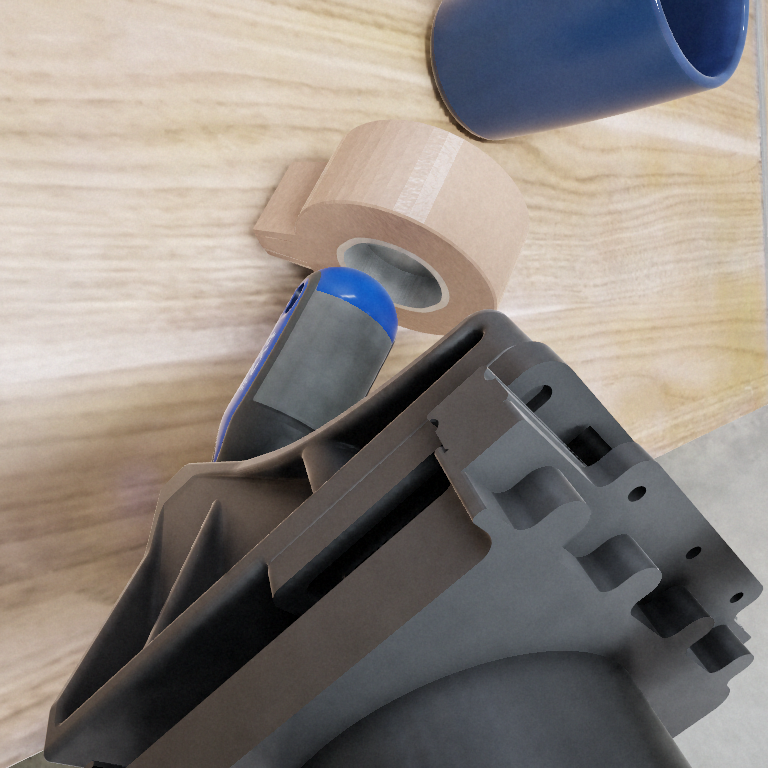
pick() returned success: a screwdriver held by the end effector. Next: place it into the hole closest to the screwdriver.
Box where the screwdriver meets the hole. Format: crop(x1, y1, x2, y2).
crop(210, 220, 570, 580)
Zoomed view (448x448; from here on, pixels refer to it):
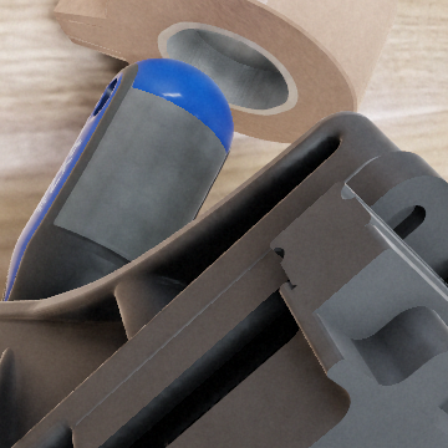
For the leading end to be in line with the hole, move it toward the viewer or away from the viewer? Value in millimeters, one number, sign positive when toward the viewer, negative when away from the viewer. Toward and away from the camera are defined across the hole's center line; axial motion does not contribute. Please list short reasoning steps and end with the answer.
Leading end at [192, 76], hole at [226, 71]
Gap along the axis ≈ 8.5 mm
Pushed straight in, it lands at [205, 49]
Its miss has a component of 10.5 px toward the viewer
Scale that way ≈ 1.81 px/mm
Offset = 10.5 / 1.81 = 5.8 mm
Answer: -5.8
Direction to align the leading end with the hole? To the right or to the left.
right
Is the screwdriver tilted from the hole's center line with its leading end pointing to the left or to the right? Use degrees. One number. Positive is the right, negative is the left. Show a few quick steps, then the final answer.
Leading end at [192, 76]
50 mm back along its center line: [98, 249]
If it were straight, that would be at [104, 252]
The difference has a component of 6.4 px to the left
At about 4.36 px/mm, that's 6.4 / 4.36 = 1.5 mm
Its tail end leans asin(1.5 / 50) = 2° that way, so its leading end points to the right
Answer: +2
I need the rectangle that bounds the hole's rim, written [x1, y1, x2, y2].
[166, 28, 288, 109]
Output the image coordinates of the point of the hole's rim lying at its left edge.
[166, 41]
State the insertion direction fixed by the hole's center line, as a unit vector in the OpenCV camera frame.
[0.40, -0.87, 0.31]
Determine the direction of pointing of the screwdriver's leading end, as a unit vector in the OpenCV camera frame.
[0.42, -0.85, 0.31]
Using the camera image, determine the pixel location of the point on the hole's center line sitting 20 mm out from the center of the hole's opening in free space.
[196, 135]
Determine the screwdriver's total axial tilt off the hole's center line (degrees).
2°
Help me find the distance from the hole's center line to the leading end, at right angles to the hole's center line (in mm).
9.5 mm
